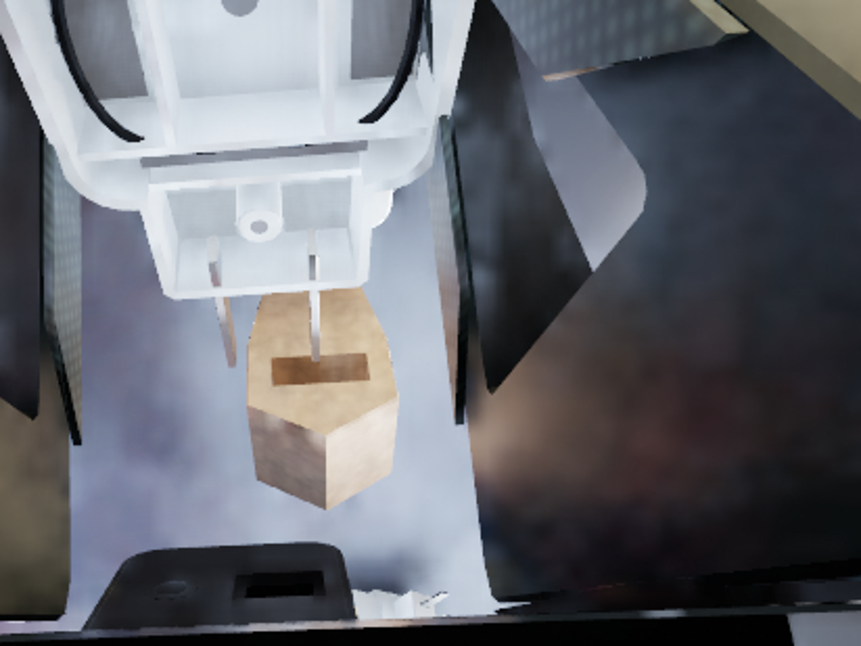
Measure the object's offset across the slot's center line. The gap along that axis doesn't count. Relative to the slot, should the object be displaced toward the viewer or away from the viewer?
Toward the viewer

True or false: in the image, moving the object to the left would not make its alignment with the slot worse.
False

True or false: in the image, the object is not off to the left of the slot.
False

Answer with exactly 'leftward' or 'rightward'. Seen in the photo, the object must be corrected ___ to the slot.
rightward

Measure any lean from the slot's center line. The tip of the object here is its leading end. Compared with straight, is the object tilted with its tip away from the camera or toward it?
It's tilted with its tip away from the camera.

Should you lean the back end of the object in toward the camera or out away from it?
away
